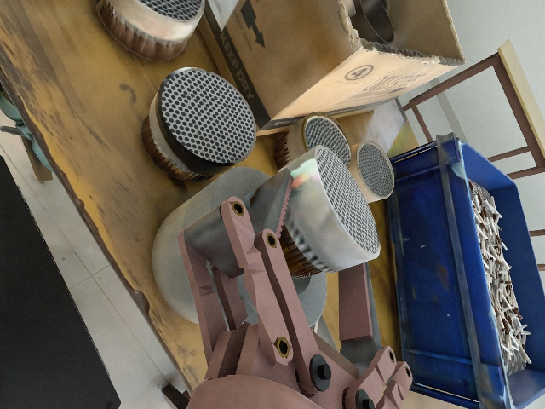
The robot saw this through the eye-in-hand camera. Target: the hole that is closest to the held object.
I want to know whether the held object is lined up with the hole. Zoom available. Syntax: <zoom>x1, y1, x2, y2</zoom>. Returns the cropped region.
<zoom>170, 140, 400, 370</zoom>
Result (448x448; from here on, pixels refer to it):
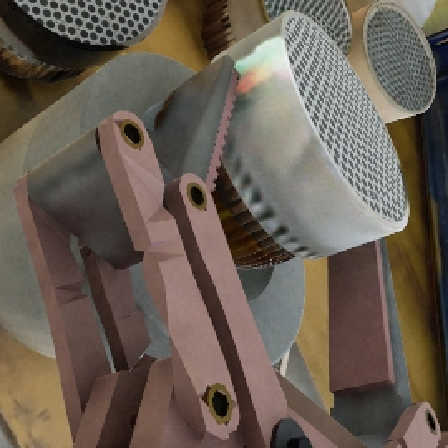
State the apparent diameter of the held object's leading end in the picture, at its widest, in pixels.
193
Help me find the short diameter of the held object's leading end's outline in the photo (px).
98
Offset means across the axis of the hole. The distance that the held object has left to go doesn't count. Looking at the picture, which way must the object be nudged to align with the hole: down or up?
Down
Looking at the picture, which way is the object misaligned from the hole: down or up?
Up
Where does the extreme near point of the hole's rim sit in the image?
[152, 226]
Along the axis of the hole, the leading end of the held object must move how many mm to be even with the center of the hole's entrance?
2.5 mm
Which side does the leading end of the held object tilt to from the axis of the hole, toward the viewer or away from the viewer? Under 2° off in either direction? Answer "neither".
neither
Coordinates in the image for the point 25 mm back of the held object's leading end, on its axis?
[272, 150]
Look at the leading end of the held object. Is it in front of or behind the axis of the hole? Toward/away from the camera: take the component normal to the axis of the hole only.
behind
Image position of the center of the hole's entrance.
[212, 194]
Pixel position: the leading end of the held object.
[219, 176]
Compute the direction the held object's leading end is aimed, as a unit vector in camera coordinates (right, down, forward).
[-0.76, 0.43, 0.50]
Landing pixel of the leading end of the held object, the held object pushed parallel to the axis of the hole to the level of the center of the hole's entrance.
[214, 178]
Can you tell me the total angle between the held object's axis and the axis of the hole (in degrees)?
1
